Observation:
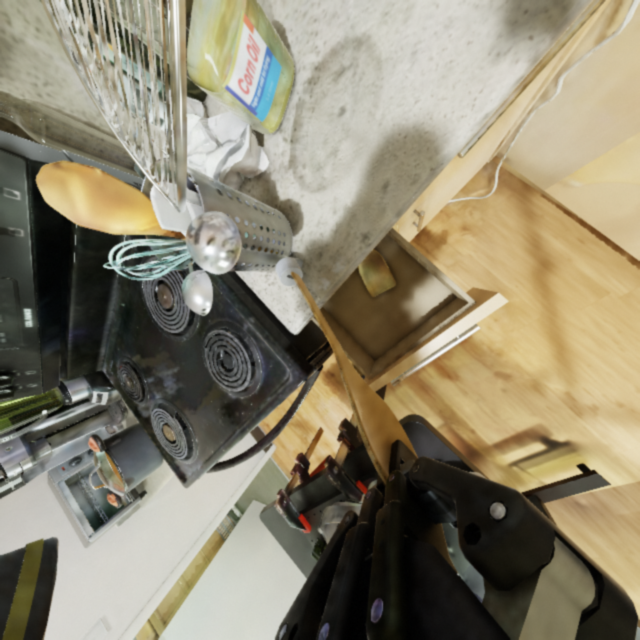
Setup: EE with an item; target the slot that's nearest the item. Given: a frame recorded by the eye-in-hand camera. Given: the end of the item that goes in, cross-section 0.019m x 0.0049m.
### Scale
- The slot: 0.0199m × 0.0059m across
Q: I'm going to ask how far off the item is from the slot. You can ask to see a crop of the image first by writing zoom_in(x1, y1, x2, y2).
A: zoom_in(250, 220, 350, 320)
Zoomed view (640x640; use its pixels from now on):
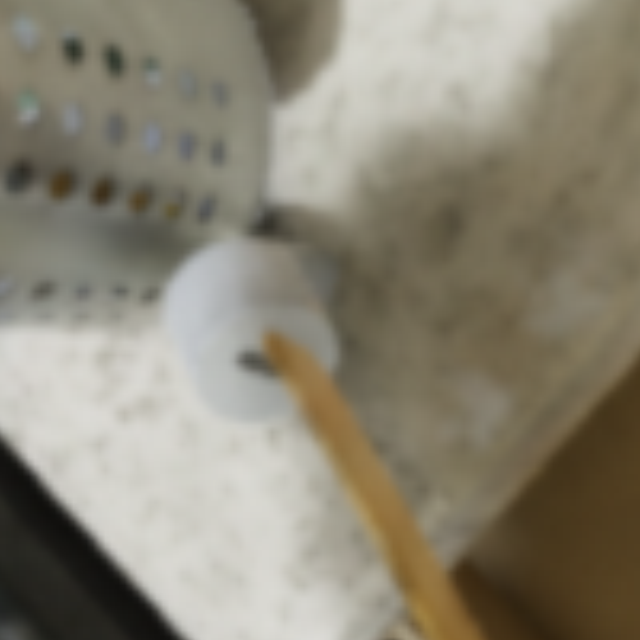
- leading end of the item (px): (285, 344)
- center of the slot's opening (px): (268, 366)
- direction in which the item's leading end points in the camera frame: [-0.35, -0.66, 0.67]
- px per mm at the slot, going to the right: 3.7
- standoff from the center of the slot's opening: 0.83 cm
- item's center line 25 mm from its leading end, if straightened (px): (319, 408)
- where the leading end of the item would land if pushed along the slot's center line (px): (275, 324)

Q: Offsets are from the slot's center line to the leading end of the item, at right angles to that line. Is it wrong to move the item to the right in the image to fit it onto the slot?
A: Yes

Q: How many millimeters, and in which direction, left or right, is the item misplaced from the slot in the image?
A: 6.9 mm, right

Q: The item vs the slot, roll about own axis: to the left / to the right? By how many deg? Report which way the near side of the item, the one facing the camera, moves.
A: Can't tell exactly from this view: probably between 18 deg left and 11 deg right. I'd look again from closer, or from another side.

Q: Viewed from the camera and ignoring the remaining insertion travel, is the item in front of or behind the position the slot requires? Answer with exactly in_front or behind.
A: in_front

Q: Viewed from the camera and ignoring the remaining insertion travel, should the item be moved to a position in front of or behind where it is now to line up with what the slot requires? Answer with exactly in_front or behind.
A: behind

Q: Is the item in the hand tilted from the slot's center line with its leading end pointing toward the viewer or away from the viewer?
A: away

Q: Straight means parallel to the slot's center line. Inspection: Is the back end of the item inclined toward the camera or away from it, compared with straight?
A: The back end is inclined 11° toward the camera.
